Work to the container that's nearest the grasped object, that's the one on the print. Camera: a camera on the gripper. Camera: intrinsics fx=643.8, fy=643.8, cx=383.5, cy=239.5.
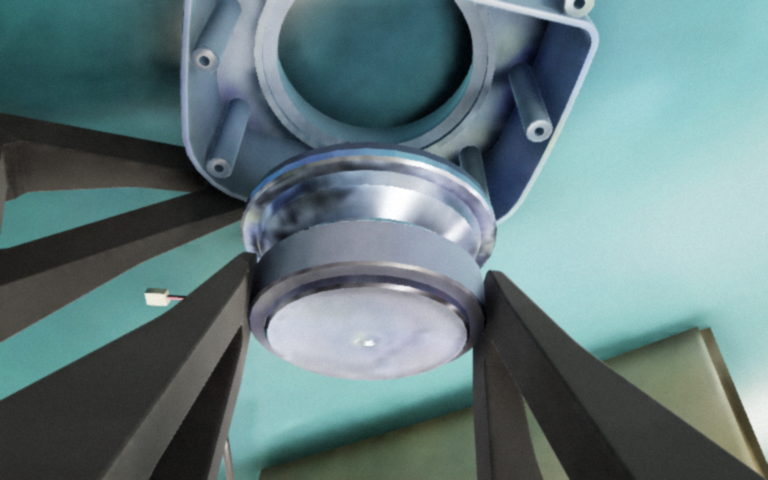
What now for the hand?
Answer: Swing the grasped object's tail end 12° toward the viewer, pivoting on its leading end. Shift the grasped object 18.1 mm toward the viewer. Then guide it straight in.
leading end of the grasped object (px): (369, 229)
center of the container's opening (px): (373, 117)
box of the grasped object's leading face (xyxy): [245, 141, 492, 293]
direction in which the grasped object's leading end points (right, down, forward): [0.00, -0.81, 0.59]
